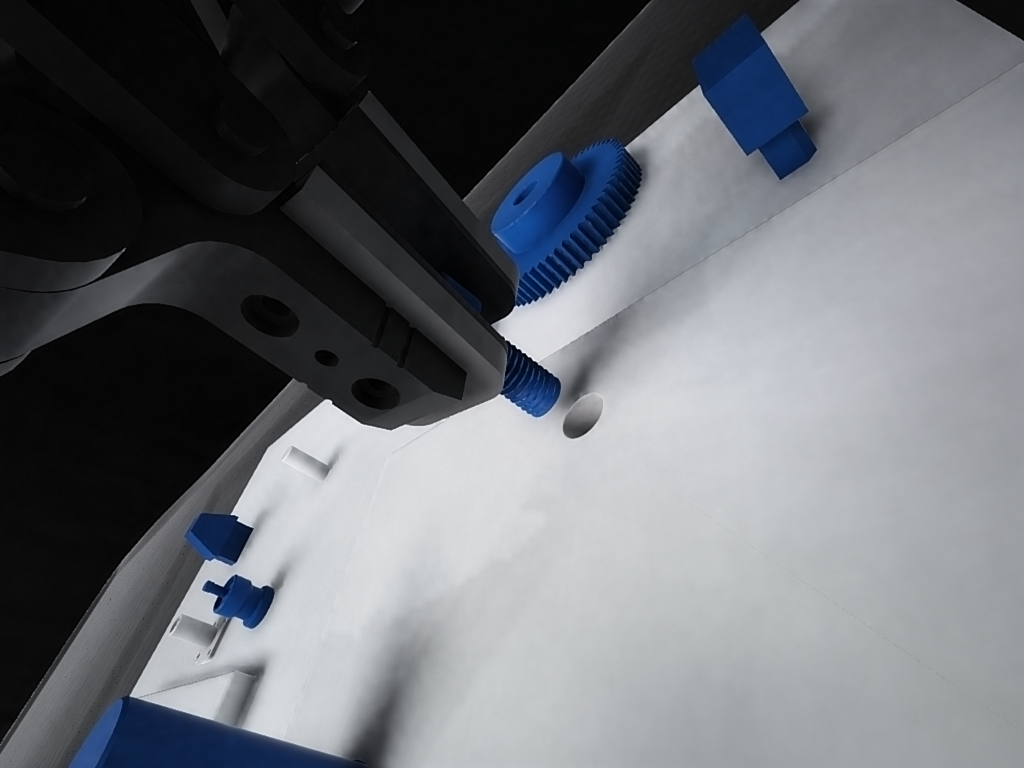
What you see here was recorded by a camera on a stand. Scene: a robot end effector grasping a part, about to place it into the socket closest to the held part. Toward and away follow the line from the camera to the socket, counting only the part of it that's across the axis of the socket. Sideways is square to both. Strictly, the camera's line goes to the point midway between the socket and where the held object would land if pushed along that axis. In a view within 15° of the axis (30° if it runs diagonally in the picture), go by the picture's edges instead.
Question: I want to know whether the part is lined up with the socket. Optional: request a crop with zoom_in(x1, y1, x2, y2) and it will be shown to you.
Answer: zoom_in(490, 310, 640, 460)
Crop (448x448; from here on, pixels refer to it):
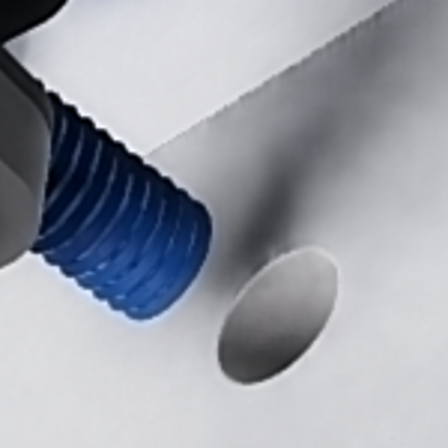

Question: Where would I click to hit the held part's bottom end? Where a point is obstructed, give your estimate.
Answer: [165, 262]

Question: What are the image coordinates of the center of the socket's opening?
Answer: [275, 314]

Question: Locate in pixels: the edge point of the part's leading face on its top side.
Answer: [207, 205]

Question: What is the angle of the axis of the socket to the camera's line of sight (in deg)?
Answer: 56 deg

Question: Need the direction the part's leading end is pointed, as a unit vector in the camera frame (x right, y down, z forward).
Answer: [0.73, 0.53, 0.43]

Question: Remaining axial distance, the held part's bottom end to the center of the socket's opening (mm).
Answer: 5.3 mm

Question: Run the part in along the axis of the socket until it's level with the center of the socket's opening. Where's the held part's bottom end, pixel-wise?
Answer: [224, 308]

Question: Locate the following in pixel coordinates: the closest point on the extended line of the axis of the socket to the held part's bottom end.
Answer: [214, 266]

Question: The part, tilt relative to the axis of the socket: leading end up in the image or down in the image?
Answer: up

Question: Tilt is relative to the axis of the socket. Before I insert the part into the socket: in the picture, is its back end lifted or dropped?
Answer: Dropped

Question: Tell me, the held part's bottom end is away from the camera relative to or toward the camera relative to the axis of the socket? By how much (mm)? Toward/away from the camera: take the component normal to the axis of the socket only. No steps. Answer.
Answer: away, 4.7 mm

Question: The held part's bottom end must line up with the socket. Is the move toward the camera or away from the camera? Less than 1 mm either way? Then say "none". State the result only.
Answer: toward
